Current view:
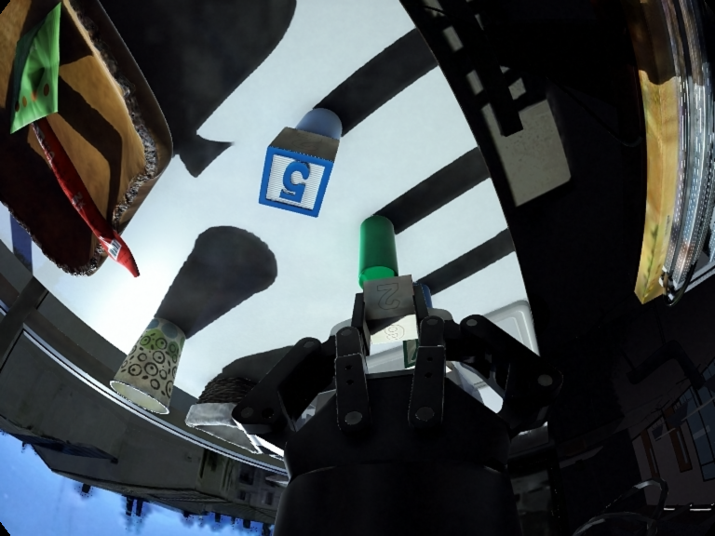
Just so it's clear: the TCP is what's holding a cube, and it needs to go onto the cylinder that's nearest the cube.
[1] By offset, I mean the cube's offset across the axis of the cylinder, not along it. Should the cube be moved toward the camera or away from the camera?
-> away from the camera
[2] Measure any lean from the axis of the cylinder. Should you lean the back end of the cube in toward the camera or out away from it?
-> toward
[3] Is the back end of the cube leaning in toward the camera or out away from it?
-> away
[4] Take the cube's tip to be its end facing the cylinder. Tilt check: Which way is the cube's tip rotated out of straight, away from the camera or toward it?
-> The tip is rotated 5° toward the camera.
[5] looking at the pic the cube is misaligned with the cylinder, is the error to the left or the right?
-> to the right
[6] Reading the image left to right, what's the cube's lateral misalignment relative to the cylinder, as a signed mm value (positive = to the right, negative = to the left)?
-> +7.0 mm
